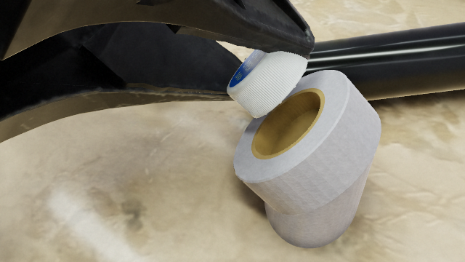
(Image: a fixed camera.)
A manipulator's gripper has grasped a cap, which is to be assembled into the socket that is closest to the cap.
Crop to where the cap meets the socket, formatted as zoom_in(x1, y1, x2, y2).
zoom_in(170, 0, 360, 190)
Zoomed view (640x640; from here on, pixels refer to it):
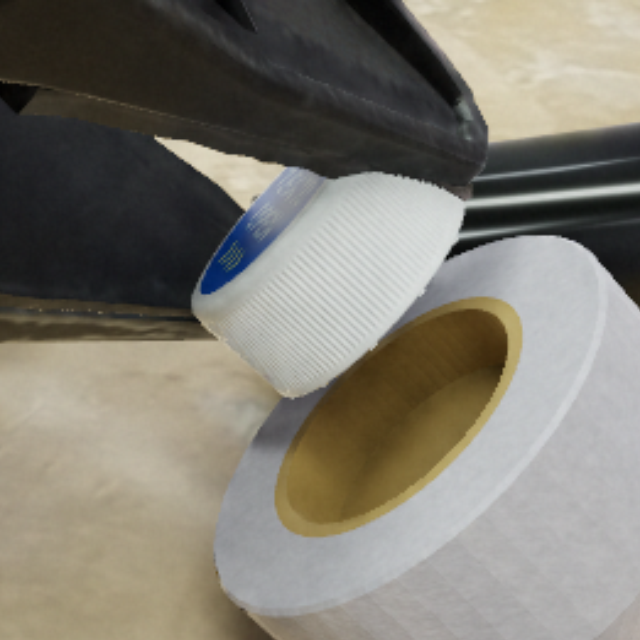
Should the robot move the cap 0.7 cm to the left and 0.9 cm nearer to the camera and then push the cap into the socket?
No. Swing the cap's tail end 4 deg to the right and 7 deg nearer to the camera, pivoting on its leading end. Then make that move, and slide it straight in.
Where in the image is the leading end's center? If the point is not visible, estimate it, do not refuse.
(370,297)
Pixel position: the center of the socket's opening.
(392,413)
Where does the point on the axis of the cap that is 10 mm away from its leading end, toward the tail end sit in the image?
(307,240)
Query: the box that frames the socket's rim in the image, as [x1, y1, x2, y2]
[287, 308, 508, 523]
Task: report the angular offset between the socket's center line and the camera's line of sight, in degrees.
64 deg
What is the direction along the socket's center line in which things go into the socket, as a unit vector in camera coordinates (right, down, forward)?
[0.67, 0.64, 0.37]
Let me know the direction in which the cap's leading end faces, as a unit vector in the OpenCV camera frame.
[0.74, 0.62, 0.25]
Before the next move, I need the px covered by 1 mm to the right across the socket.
9.0
